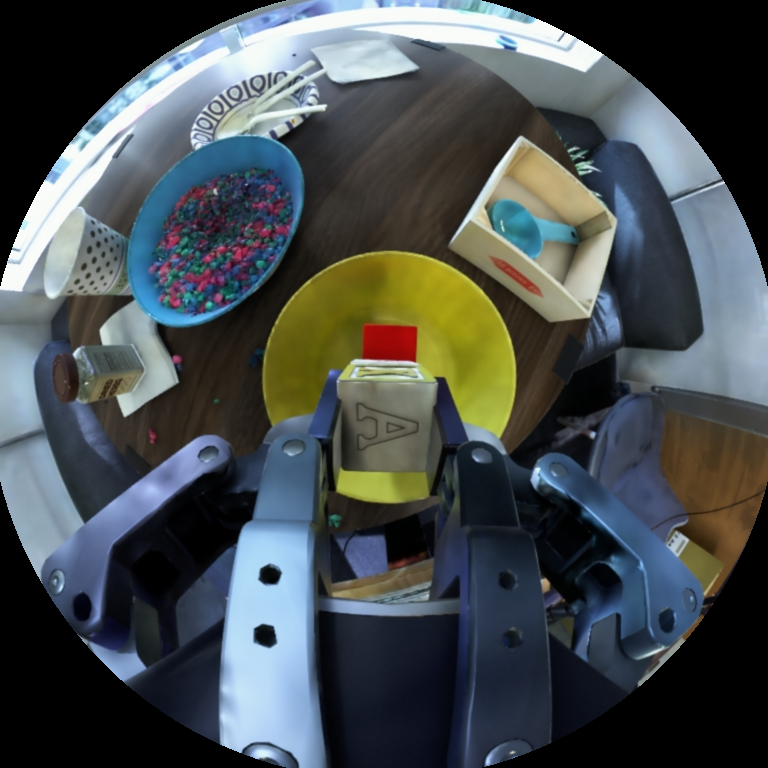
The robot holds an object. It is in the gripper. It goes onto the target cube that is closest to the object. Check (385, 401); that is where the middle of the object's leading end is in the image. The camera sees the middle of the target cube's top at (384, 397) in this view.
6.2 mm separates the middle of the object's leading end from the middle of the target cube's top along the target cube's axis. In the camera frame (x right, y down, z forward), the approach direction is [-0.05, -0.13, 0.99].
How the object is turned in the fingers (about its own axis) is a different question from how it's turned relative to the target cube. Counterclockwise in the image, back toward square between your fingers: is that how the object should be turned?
No

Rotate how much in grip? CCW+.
-3°
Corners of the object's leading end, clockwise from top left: (348, 363), (423, 364), (419, 435), (350, 435)

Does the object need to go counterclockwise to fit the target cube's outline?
No

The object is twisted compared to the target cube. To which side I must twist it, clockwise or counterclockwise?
Clockwise

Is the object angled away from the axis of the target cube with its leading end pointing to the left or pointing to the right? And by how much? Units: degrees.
Right, 3°

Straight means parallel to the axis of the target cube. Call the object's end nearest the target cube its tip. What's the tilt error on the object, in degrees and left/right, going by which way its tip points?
3° right
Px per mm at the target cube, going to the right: 2.4
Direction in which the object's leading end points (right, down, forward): [-0.01, -0.24, 0.97]
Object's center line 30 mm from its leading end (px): (386, 431)
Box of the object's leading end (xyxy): [348, 363, 423, 435]
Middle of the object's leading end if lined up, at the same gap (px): (385, 400)

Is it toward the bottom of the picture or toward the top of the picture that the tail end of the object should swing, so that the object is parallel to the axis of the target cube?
Up

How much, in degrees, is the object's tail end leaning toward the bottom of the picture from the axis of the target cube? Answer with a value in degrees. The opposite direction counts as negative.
+7
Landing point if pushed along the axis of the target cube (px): (384, 398)

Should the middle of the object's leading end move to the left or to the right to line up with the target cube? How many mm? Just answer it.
Right, 0.1 mm
